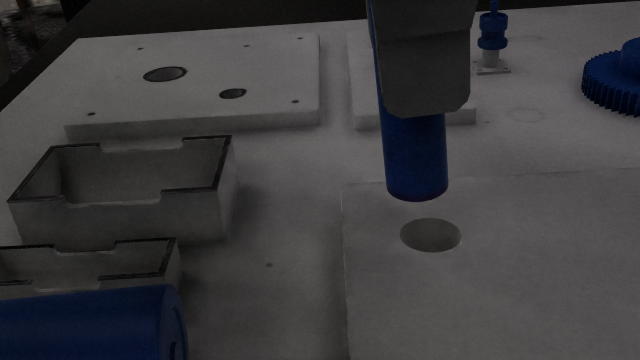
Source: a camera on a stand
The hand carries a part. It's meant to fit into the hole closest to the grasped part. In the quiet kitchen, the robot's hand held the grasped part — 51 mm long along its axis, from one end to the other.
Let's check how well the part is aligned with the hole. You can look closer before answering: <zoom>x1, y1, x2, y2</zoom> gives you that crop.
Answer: <zoom>240, 50, 520, 330</zoom>
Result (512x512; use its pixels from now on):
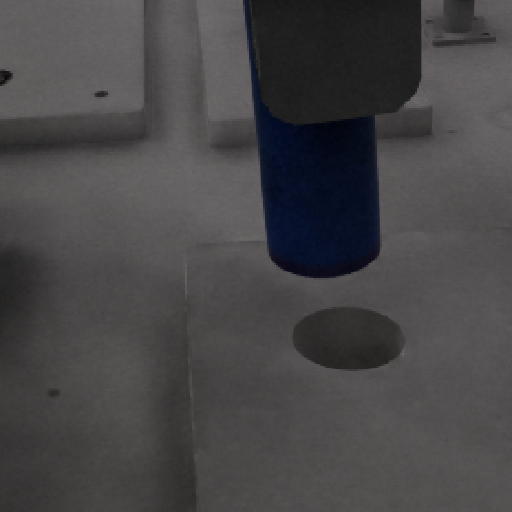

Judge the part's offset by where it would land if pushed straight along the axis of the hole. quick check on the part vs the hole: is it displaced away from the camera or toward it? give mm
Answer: toward the camera, 5.7 mm

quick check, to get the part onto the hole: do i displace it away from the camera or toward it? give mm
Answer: away from the camera, 5.7 mm

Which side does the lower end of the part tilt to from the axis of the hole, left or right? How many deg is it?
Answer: 4° right

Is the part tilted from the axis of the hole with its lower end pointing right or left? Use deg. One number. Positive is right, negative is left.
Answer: 4

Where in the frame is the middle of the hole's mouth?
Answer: (348, 336)

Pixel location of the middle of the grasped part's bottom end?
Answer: (324, 249)

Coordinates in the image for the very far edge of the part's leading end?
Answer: (325, 221)

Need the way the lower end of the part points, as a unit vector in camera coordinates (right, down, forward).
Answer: [0.14, 0.86, 0.50]

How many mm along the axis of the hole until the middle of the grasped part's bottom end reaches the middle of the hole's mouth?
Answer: 18.8 mm

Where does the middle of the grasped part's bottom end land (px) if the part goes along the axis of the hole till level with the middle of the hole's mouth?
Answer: (323, 357)

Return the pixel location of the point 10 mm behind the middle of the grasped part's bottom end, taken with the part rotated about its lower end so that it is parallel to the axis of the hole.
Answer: (324, 187)
